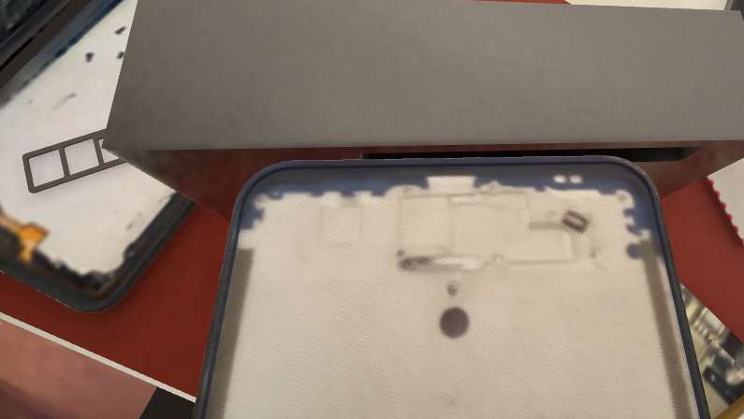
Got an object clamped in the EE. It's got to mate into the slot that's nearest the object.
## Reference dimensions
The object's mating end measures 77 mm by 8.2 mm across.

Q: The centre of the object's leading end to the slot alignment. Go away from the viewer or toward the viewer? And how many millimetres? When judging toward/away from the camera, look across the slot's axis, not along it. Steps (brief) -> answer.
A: Leading end at [453, 164], slot at [537, 157]
Gap along the axis ≈ 4.7 mm
Pushed straight in, it lands at [451, 142]
Its miss has a component of 24.1 px toward the viewer
Scale that way ≈ 1.65 px/mm
Offset = 24.1 / 1.65 = 14.6 mm
Answer: Away, 14.6 mm

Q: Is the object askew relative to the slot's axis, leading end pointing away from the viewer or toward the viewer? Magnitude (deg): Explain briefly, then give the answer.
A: If it were straight, the object would be seen about 71° from end-on
It's seen about 67° from end-on
Its rear end leans 71 - 67 = 4° toward the viewer, so its leading end points away from the viewer
Answer: Away, 4°

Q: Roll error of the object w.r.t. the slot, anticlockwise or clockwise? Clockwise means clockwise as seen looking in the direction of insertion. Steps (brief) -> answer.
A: Across its leading end, its midline runs from [271, 167] to [623, 161]
Matched to the slot, that would run from [266, 161] to [617, 166]
So it's rolled about 4° anticlockwise
Answer: Anticlockwise

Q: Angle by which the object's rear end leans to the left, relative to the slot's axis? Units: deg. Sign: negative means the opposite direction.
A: 1
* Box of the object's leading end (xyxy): [267, 153, 625, 174]
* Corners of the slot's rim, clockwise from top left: [359, 153], [704, 146], [680, 160], [363, 169]
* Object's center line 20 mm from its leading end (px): [455, 268]
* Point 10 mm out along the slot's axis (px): [543, 199]
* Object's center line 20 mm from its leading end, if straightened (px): [459, 269]
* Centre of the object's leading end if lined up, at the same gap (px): [540, 177]
